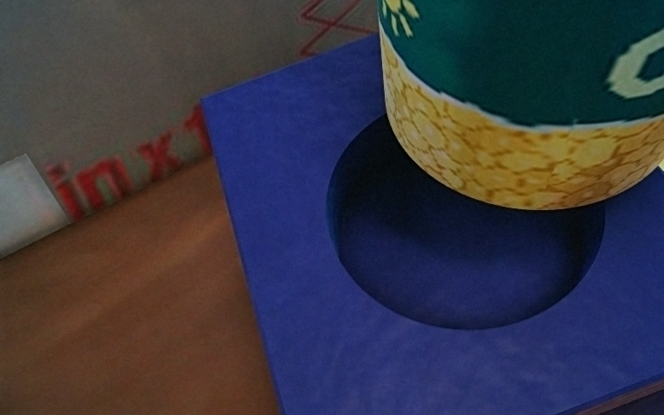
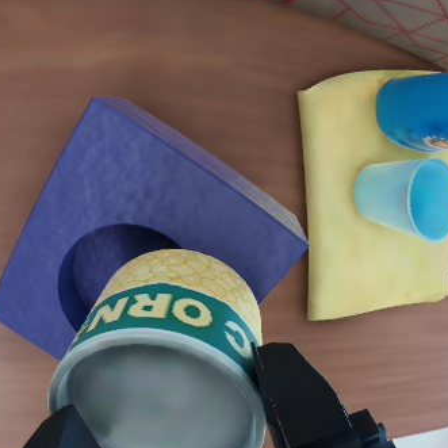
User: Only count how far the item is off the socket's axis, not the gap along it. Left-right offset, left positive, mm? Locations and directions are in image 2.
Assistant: -23.5 mm

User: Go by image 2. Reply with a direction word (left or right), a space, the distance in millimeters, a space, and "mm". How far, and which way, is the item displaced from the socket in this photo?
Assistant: right 23.5 mm

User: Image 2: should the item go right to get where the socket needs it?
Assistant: no

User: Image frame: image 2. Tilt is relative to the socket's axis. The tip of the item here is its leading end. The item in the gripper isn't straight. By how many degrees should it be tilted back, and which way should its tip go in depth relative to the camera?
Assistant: 2°, tip away from the camera
